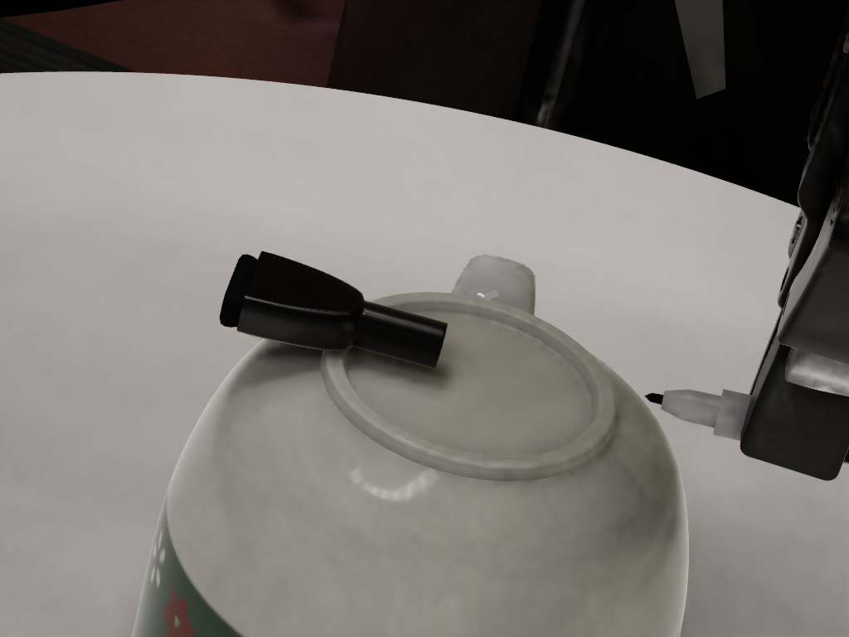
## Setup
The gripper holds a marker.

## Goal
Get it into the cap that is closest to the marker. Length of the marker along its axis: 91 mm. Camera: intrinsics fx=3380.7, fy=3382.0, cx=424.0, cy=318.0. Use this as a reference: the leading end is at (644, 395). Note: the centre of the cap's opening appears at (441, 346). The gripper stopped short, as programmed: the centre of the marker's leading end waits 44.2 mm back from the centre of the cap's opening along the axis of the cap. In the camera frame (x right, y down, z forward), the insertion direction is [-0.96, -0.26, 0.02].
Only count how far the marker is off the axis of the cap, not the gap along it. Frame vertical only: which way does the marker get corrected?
Toward the bottom
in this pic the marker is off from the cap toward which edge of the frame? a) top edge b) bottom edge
a
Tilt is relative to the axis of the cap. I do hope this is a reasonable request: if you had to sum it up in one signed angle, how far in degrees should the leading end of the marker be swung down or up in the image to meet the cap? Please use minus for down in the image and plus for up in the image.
+3°
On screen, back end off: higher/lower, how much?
Higher, 3°
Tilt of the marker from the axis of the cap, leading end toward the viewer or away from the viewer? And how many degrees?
away, 3°
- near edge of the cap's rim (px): (441, 346)
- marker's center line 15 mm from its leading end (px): (713, 411)
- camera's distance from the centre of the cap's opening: 71.7 cm
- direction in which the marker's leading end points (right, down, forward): [-0.97, -0.21, 0.07]
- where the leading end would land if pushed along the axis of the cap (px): (443, 341)
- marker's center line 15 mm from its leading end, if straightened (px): (712, 414)
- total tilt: 4°
